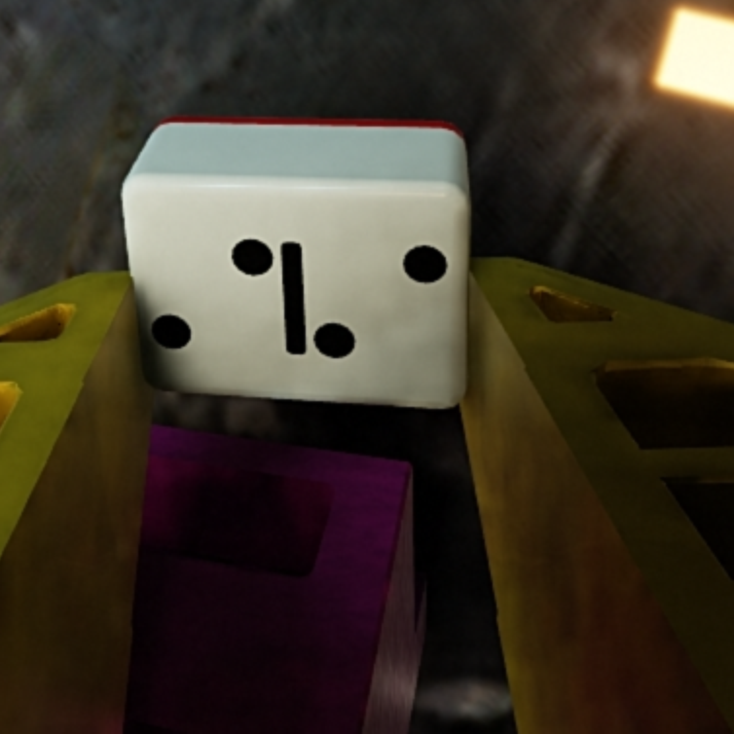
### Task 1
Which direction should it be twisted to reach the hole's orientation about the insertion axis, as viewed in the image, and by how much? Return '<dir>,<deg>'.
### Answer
clockwise,6.5
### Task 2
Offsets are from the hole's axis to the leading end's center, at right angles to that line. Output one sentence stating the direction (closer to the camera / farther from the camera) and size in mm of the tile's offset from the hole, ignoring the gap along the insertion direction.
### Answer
The tile is 14 mm closer to the camera.
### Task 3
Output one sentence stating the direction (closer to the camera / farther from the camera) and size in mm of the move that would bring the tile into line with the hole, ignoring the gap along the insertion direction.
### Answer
Move it 14 mm farther from the camera.
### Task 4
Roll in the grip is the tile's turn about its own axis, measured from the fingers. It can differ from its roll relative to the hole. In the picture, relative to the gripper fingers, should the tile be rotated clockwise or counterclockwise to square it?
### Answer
It should be rotated counterclockwise.
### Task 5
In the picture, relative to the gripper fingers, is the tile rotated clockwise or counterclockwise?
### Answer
It's rotated clockwise.
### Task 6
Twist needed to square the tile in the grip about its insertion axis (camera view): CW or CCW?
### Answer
CCW
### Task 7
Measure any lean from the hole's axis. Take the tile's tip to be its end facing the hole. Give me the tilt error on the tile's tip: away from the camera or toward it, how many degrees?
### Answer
Away from the camera, 4.8°
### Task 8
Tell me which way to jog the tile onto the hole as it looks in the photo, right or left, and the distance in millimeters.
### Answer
Left, 12 millimeters
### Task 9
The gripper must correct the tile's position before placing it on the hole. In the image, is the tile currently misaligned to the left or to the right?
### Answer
To the right
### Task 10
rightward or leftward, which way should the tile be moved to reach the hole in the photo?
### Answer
leftward
